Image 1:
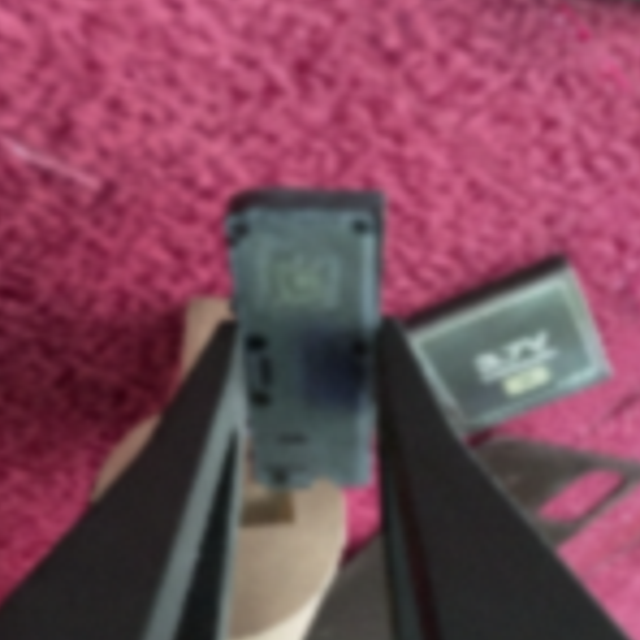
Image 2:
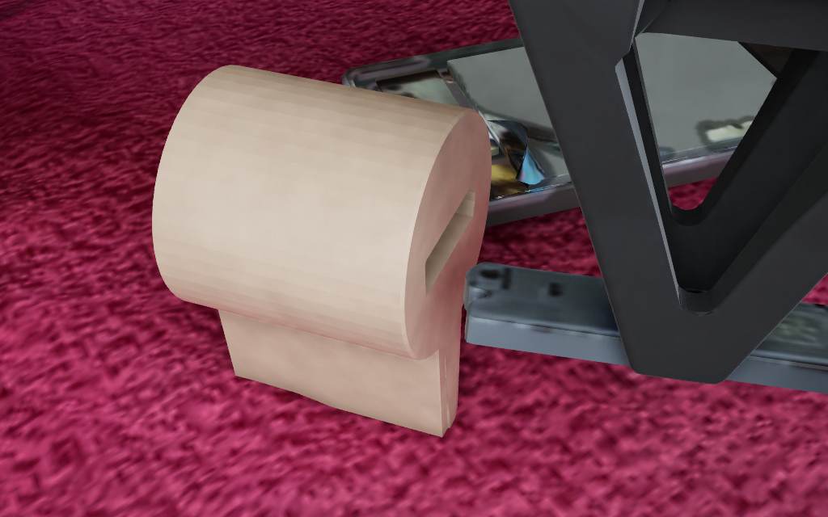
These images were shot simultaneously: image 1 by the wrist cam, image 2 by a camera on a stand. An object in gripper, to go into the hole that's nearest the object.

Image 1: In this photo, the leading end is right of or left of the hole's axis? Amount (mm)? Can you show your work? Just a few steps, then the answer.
Leading end at (313, 480), hole at (222, 507)
Gap along the axis ≈ 7.4 mm
Pushed straight in, it lands at (304, 502)
Its miss has a component of 75.9 px right
Scale that way ≈ 5.55 px/mm
Offset = 75.9 / 5.55 = 13.7 mm
=> 13.7 mm right
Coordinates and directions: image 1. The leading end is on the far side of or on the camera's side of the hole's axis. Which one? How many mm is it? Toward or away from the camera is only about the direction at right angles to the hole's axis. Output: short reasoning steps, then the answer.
Image 1: leading end at (313, 480), hole at (222, 507)
Image 2: leading end at (462, 298), hole at (451, 236)
Let g be the gap along the axis, d the offset away from image 1's camera, and s the offset to the right in image 1
s ≈ 13.7 mm
In image 1 it looks 8.0 mm out along the axis: 0.49 g + 0.87 d - 0.07 s = 8.0
In image 2 it looks 4.0 mm out along the axis: 0.96 g + 0.08 d - 0.26 s = 4.0
Solving: g = 7.4 mm, d = 6.1 mm
=> 6.1 mm to the far side
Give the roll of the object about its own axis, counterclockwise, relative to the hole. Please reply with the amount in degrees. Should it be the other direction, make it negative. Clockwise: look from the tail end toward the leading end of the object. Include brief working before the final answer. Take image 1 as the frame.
Across its leading end, its midline runs from (262, 478) to (364, 481)
Matched to the hole, that would run from (261, 490) to (364, 470)
So it's rolled about 14° clockwise
=> -14
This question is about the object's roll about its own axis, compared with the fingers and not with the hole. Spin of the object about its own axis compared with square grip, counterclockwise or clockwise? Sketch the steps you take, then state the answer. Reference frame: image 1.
Across its leading end, its midline runs from (262, 478) to (364, 481)
Square in the fingers, that would run from (261, 483) to (365, 477)
So it's rolled about 5° clockwise
=> clockwise
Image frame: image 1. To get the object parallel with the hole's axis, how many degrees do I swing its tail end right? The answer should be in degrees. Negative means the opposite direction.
14
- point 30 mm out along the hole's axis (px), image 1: (252, 408)
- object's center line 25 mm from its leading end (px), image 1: (309, 391)
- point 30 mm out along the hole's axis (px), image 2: (617, 273)
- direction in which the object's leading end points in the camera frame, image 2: [-0.99, -0.13, 0.08]
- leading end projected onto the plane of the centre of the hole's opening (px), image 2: (420, 288)
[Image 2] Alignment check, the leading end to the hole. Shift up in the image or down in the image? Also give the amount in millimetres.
10.0 mm up
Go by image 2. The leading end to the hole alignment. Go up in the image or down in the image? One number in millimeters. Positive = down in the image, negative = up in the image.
-10.0
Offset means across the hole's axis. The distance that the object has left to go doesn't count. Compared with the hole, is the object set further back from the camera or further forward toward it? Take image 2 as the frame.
Further forward
